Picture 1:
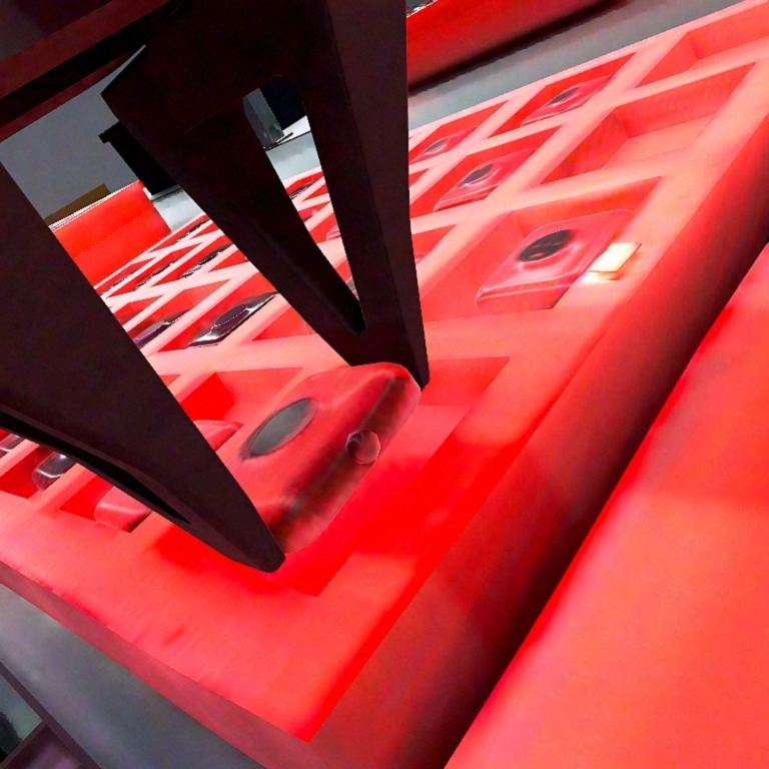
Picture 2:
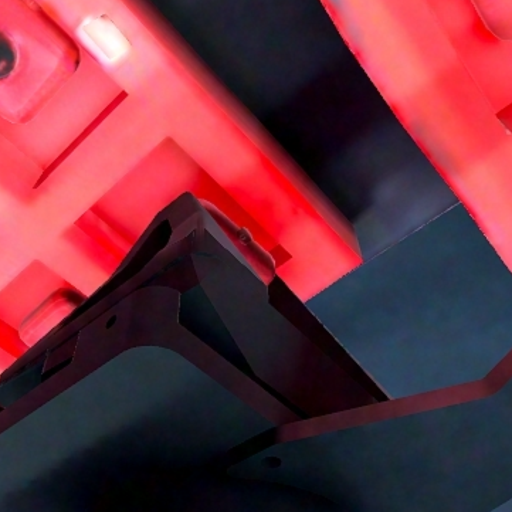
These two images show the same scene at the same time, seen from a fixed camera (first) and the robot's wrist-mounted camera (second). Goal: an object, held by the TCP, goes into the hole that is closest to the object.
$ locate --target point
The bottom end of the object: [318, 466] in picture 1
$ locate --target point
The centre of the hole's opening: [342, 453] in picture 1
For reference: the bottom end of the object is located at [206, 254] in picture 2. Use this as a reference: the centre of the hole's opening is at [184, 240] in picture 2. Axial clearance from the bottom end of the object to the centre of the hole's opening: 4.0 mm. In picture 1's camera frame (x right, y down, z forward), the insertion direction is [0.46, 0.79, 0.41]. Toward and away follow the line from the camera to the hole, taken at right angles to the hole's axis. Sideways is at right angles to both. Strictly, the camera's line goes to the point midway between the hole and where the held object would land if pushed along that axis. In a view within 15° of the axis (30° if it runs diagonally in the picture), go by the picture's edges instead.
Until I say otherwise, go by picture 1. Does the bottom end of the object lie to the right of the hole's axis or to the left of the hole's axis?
Left

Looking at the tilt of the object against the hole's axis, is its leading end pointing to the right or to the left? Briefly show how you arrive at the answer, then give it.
Leading end at [318, 466]
10 mm back along its center line: [286, 428]
If it were straight, that would be at [290, 425]
The difference has a component of 4.8 px to the left
At about 5.55 px/mm, that's 4.8 / 5.55 = 0.9 mm
Its back end leans asin(0.9 / 10) = 5° that way, so its leading end points to the right
Answer: Right

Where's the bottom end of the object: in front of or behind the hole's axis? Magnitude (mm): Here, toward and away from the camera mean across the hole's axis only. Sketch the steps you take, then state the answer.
Picture 1: leading end at [318, 466], hole at [342, 453]
Picture 2: leading end at [206, 254], hole at [184, 240]
Let g be the gap along the axis, d the offset away from picture 1's camera, and s the offset to the right in picture 1
s ≈ -5.2 mm
In picture 1 it looks 0.5 mm out along the axis: 0.89 g + 0.46 d + 0.01 s = 0.5
In picture 2 it looks 8.2 mm across the axis (right is positive): -0.91 d - 0.41 s = 8.2
Solving: g = 4.1 mm, d = -6.7 mm
Answer: In front, 6.7 mm

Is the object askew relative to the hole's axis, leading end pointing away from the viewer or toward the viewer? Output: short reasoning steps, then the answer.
If it were straight, the object would be seen about 63° from end-on
It's seen about 65° from end-on
Its back end leans 65 - 63 = 2° away from the viewer, so its leading end points toward the viewer
Answer: Toward

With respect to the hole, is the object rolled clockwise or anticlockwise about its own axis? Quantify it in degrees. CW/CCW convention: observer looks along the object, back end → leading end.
Anticlockwise, 1°
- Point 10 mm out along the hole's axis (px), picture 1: [317, 414]
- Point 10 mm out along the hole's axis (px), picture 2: [182, 256]
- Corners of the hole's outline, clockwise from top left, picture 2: [72, 222], [168, 133], [293, 256], [197, 324]
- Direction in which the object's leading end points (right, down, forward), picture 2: [0.05, -0.65, 0.76]
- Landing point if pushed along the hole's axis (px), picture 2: [206, 248]
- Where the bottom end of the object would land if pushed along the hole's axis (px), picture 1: [328, 482]
